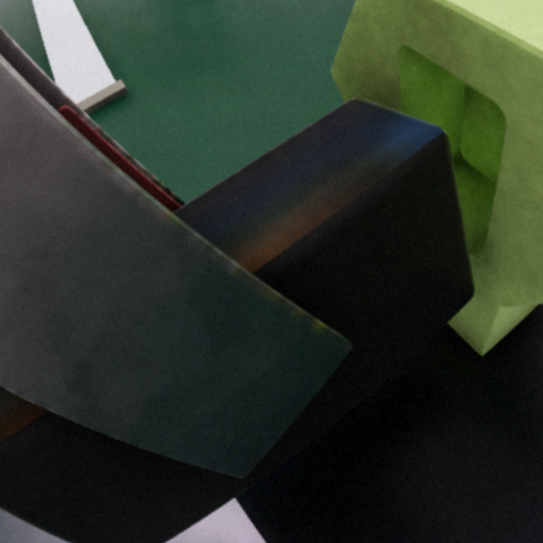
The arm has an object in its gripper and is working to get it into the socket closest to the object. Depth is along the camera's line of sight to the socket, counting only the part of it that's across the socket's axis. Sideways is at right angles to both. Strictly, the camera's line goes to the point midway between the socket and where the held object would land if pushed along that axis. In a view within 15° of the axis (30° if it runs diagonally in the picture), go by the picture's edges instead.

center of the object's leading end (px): (423, 199)
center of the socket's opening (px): (445, 163)
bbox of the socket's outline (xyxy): [397, 39, 508, 263]
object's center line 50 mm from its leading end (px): (202, 367)
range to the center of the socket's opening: 9.5 cm
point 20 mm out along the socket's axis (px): (361, 219)
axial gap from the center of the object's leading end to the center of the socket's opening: 7.0 mm
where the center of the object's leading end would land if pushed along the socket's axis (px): (449, 180)
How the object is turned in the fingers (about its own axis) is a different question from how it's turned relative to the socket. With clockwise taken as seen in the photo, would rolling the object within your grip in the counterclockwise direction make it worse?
No
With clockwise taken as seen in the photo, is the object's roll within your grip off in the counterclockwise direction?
No
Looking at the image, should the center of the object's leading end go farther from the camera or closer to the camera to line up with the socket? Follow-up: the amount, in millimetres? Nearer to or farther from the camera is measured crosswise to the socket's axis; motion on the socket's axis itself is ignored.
closer, 2.5 mm
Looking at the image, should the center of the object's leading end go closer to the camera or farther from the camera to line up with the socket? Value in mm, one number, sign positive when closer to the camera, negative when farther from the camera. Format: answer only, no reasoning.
2.5
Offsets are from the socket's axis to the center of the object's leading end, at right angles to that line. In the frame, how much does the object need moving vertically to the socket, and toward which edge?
3.2 mm, toward the top edge
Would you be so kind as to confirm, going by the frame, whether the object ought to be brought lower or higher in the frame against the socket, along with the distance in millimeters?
Higher, 3.2 mm
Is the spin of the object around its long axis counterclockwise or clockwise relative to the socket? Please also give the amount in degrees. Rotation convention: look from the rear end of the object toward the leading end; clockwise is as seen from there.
counterclockwise, 15°
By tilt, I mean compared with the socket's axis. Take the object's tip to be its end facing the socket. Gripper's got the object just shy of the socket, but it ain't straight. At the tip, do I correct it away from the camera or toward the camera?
Toward
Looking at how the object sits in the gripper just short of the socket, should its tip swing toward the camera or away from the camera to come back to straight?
Its tip should swing 3° toward the camera.
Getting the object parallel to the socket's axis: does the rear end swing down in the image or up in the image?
up
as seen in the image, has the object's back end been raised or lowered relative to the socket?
it's been lowered.
